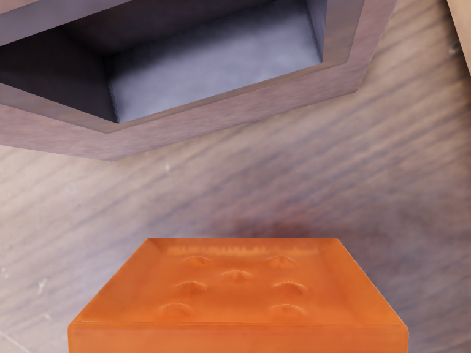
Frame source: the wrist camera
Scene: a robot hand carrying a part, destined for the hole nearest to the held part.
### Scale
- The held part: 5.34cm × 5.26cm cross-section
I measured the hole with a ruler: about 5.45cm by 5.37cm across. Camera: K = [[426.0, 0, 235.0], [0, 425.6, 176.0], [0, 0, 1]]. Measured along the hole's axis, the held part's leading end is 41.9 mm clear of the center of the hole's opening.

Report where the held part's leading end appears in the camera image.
x=239, y=268

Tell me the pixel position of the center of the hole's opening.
x=185, y=63

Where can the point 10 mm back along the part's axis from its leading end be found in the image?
x=239, y=313

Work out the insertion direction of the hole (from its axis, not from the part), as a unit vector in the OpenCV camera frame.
[-0.24, -0.97, 0.08]

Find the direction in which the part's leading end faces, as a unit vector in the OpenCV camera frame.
[-0.01, -0.99, -0.12]

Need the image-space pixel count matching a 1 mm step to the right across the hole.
5.2

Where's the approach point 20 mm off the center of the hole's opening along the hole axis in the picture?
x=210, y=164

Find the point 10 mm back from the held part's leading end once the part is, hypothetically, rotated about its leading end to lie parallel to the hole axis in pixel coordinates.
x=250, y=314

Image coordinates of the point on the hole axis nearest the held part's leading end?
x=238, y=278

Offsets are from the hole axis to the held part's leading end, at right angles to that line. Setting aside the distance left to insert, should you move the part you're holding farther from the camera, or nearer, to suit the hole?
Nearer

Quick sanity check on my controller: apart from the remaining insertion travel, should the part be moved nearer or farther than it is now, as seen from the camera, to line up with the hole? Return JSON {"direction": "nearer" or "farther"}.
{"direction": "nearer"}

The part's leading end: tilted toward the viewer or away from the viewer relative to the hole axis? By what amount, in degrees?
12° toward

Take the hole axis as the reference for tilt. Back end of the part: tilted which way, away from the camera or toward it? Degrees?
Away from the camera, 12°

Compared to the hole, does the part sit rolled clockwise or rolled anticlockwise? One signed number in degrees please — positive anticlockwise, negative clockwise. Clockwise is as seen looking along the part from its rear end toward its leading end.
-7

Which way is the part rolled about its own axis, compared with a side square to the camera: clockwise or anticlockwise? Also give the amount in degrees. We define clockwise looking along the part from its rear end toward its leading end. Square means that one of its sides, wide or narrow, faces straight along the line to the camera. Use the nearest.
1° anticlockwise

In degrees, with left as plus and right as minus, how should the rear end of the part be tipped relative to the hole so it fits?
-13°

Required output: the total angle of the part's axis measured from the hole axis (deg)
18

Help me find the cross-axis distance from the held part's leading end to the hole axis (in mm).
13
